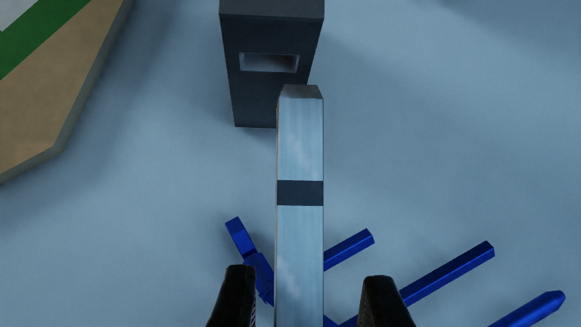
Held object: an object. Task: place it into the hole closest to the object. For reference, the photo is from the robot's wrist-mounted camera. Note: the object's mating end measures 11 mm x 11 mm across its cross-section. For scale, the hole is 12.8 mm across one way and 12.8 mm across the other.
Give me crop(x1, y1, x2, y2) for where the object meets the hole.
crop(200, 10, 470, 280)
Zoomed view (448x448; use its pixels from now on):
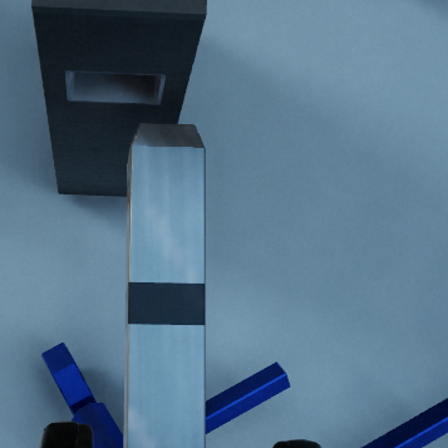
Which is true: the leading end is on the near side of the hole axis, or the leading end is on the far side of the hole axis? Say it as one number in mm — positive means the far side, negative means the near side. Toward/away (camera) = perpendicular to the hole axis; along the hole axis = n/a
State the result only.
8.3
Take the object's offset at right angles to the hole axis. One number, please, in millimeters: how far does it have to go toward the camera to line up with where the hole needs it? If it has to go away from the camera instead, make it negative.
+8.3 mm
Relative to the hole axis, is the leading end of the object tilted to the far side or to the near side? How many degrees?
Far side, 1°
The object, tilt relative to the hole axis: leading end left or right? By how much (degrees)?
Left, 1°
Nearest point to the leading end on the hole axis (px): (113, 113)
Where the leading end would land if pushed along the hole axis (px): (165, 107)
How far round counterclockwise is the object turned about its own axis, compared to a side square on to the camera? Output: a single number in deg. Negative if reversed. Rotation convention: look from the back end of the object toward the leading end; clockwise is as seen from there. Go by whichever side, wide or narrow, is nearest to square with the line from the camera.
-4
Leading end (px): (165, 131)
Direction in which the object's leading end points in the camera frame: [0.01, -0.98, 0.18]
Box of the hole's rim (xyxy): [69, 71, 161, 103]
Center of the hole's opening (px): (114, 88)
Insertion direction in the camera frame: [0.03, -0.98, 0.17]
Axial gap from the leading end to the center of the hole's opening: 3.7 mm
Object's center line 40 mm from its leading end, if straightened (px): (158, 398)
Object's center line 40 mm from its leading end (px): (163, 398)
